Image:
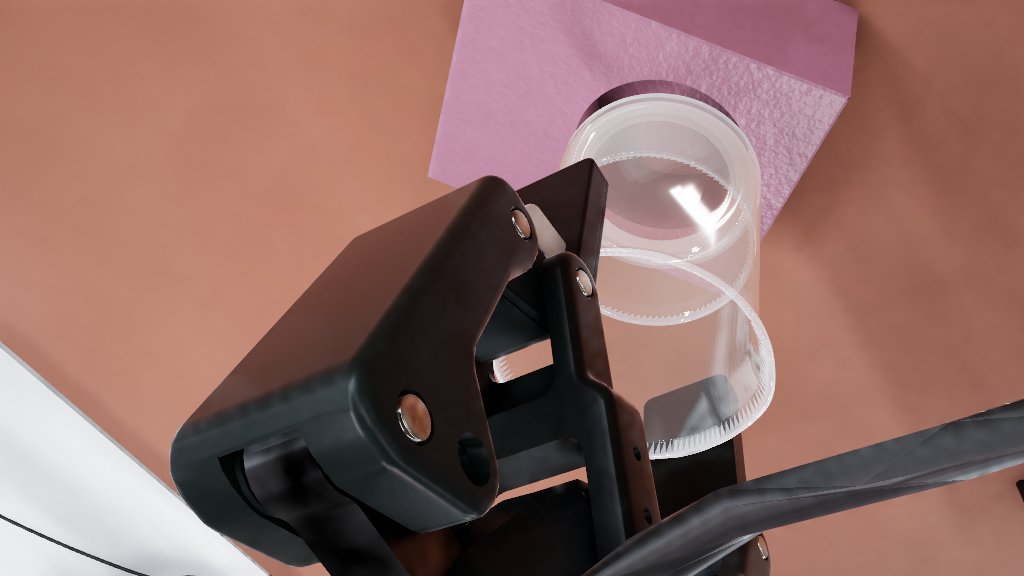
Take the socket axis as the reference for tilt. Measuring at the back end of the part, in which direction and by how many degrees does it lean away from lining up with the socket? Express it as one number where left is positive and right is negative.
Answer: -5°

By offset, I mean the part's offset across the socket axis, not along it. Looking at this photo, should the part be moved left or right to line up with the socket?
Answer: It should be moved left.

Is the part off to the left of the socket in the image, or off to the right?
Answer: It's off to the right.

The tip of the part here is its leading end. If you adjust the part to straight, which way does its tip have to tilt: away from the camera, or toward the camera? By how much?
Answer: Toward the camera, 5 degrees

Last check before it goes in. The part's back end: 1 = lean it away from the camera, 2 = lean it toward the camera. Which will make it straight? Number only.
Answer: 1

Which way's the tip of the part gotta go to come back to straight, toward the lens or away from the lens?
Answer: Toward

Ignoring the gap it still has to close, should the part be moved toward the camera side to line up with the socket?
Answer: No

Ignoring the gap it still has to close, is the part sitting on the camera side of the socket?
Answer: Yes

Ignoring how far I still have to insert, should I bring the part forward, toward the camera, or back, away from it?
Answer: I should bring it back.
